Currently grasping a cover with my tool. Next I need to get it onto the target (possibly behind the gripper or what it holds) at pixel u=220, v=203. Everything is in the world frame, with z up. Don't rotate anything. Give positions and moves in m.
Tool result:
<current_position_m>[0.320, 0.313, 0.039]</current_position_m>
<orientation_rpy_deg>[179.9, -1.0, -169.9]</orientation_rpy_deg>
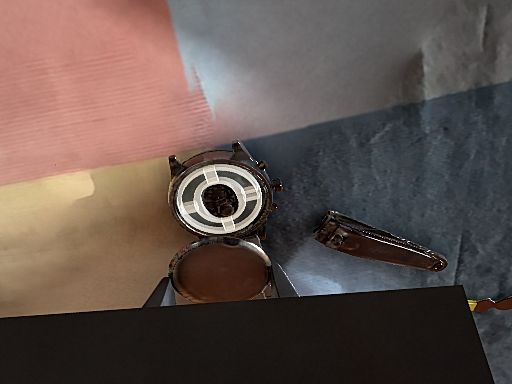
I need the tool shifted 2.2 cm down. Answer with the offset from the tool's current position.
[0.000, 0.000, -0.022]

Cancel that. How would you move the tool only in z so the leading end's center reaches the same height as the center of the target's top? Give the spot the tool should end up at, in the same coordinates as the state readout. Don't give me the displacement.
[0.320, 0.313, 0.009]
